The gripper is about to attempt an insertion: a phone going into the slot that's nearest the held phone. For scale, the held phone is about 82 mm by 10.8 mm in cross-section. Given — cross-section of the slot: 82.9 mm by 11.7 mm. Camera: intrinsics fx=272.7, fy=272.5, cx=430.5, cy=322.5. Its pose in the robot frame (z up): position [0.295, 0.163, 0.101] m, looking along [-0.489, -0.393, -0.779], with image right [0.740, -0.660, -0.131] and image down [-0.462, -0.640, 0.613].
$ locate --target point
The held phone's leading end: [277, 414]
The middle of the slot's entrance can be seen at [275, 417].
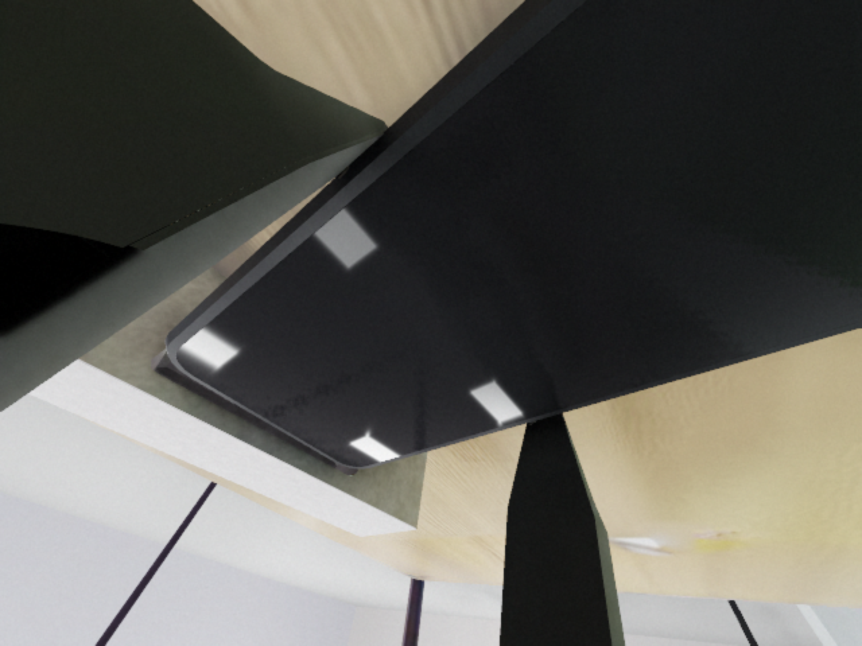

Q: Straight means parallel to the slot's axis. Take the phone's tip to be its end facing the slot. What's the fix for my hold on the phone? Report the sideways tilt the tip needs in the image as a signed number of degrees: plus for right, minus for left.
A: 7°
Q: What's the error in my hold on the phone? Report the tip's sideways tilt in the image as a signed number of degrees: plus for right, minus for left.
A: -7°
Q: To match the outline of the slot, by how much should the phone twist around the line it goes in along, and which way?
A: Clockwise, 2°.
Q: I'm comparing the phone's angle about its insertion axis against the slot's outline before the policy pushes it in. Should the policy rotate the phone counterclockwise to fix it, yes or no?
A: No.
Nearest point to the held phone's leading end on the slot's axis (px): [282, 413]
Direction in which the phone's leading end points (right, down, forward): [-0.82, 0.42, 0.40]
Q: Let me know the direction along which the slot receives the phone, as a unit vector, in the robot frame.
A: [-1.00, 0.00, 0.00]
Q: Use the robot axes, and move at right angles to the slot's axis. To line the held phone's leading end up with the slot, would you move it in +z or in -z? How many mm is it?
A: 1.3 mm -z
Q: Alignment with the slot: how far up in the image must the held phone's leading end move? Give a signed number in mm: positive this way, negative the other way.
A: 1.0
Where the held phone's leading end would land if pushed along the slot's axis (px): [270, 418]
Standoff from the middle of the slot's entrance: 5.4 mm
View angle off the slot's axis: 27°
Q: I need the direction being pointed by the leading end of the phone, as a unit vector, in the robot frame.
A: [-0.99, 0.11, 0.05]
